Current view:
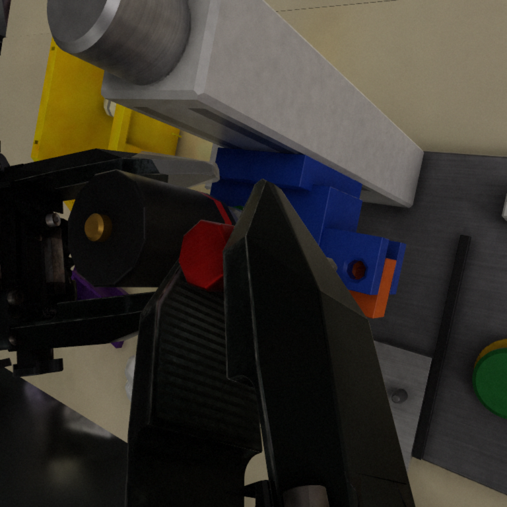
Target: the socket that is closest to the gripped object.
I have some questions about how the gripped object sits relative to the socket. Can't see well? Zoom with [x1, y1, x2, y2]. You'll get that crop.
[320, 220, 430, 330]
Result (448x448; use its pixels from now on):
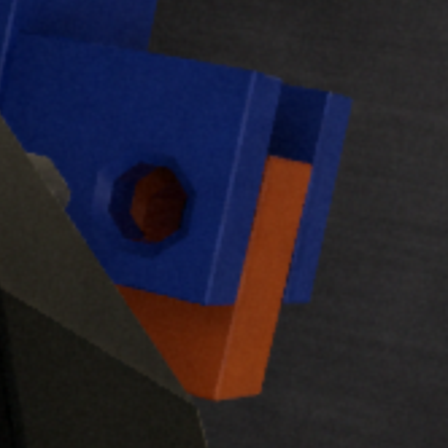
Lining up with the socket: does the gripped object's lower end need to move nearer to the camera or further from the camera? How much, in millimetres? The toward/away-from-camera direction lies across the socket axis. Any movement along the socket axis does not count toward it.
4.3 mm further
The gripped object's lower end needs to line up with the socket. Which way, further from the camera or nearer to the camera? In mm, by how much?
4.3 mm further
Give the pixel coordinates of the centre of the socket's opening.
(142, 203)
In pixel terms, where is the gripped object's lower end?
(56, 194)
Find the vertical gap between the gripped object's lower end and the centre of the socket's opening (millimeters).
29.1
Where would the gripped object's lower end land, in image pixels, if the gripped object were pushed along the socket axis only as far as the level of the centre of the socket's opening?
(187, 207)
